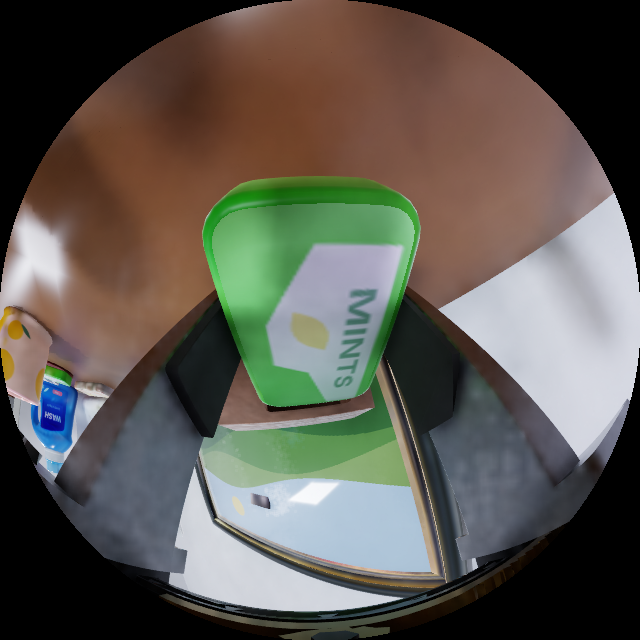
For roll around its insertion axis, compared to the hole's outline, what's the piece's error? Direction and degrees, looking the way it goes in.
Clockwise 2°

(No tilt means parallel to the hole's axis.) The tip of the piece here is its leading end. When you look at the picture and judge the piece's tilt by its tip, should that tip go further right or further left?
The tip should go further left.

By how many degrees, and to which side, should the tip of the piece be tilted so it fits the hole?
7° to the left

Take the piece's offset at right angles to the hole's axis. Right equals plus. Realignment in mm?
-1 mm

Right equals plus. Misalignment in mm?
1 mm

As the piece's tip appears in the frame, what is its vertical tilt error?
Tip tilted down

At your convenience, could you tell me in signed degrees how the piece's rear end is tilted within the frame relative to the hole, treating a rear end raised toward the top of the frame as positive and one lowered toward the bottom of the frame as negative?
+13°

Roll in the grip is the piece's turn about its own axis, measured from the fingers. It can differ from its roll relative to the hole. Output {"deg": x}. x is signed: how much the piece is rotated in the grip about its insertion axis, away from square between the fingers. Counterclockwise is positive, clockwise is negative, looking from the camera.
{"deg": 6}

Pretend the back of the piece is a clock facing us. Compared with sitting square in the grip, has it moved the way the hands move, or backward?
It has moved backward, 6°.

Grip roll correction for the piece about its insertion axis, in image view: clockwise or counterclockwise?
clockwise

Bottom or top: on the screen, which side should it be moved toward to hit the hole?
top

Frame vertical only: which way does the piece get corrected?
Toward the top

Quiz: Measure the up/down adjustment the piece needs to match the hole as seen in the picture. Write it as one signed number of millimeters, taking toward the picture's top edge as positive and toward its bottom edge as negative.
+5 mm
